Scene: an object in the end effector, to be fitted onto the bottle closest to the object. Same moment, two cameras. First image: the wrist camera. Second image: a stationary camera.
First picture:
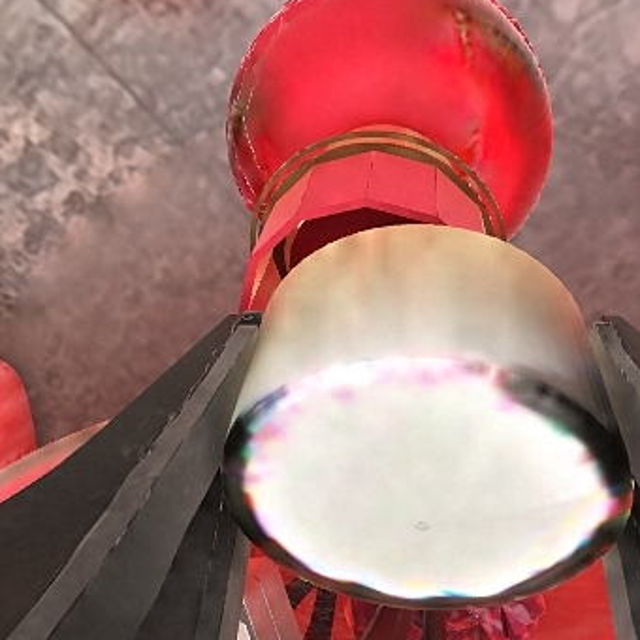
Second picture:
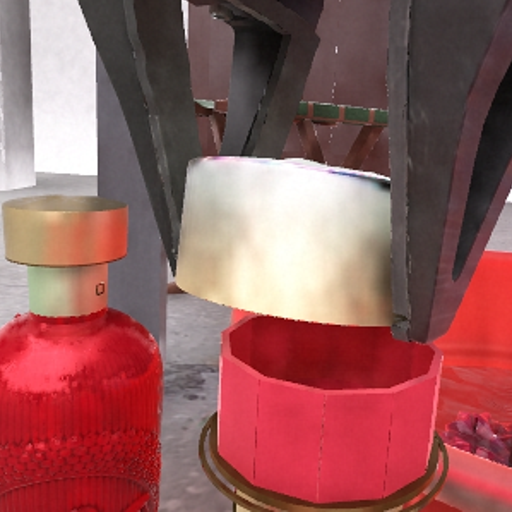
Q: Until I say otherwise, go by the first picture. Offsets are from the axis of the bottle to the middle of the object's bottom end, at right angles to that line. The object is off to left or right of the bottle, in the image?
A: Right
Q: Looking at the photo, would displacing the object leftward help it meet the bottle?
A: Yes
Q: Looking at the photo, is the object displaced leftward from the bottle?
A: No
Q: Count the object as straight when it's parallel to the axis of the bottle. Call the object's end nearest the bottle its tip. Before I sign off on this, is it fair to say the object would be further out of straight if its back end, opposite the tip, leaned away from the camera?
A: Yes
